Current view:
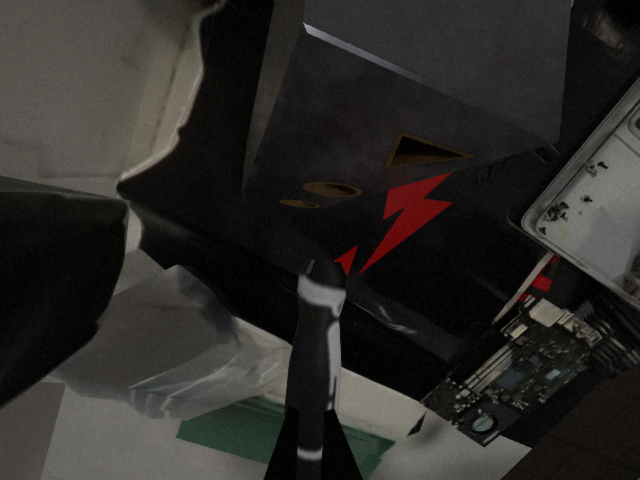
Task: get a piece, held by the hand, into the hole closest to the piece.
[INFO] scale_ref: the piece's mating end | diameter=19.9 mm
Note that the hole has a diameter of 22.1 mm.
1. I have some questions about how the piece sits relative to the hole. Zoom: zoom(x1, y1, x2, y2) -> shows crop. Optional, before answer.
zoom(140, 100, 520, 480)
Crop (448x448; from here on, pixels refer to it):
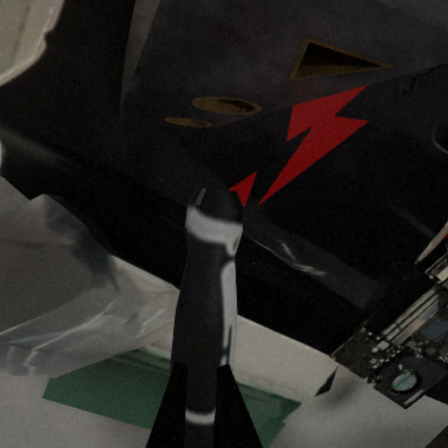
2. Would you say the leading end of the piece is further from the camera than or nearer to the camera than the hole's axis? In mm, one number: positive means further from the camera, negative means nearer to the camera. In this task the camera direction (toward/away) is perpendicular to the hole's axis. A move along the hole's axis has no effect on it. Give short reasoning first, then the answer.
Leading end at x=217, y=189, hole at x=226, y=106
Gap along the axis ≈ 31.8 mm
Pushed straight in, it lands at x=226, y=100
Its miss has a component of 5.9 px nearer to the camera
Scale that way ≈ 0.65 px/mm
Offset = 5.9 / 0.65 = 9.1 mm
=> -9.1
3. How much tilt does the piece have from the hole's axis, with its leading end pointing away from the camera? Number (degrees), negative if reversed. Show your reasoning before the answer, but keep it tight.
Leading end at x=217, y=189
50 mm back along its center line: x=204, y=339
If it were straight, that would be at x=202, y=331
The difference has a component of 8.9 px nearer to the camera
At about 1.75 px/mm, that's 8.9 / 1.75 = 5.1 mm
Its tail end leans asin(5.1 / 50) = 6° that way, so its leading end points further from the camera
=> 6
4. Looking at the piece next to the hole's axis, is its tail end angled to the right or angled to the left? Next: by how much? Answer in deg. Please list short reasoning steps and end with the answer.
Leading end at x=217, y=189
50 mm back along its center line: x=204, y=339
If it were straight, that would be at x=202, y=331
The difference has a component of 2.9 px to the right
At about 2.93 px/mm, that's 2.9 / 2.93 = 1.0 mm
Its tail end leans asin(1.0 / 50) = 1° that way, so its leading end points to the left
=> 1° right
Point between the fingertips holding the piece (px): x=200, y=367
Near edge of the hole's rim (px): x=227, y=99
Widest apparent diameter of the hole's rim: 57 px
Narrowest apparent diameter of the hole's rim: 13 px
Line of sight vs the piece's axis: 88°
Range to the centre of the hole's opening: 11.0 cm
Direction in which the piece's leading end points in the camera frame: [0.09, -0.99, 0.12]
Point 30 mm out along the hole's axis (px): x=218, y=183
